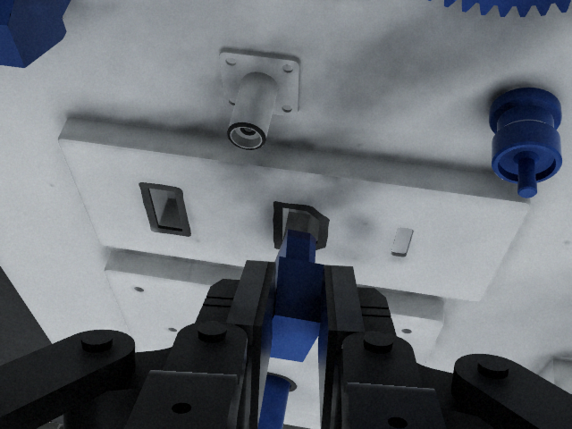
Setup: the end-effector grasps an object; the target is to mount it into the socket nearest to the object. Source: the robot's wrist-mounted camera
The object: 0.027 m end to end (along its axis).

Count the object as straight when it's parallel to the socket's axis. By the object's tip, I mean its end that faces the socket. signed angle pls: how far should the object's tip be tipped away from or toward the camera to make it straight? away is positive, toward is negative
-4°
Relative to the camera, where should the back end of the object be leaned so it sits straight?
Away from the camera
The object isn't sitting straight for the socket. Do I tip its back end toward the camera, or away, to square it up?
Away
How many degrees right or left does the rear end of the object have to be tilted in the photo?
6° left.
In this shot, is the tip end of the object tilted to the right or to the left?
It's tilted to the left.
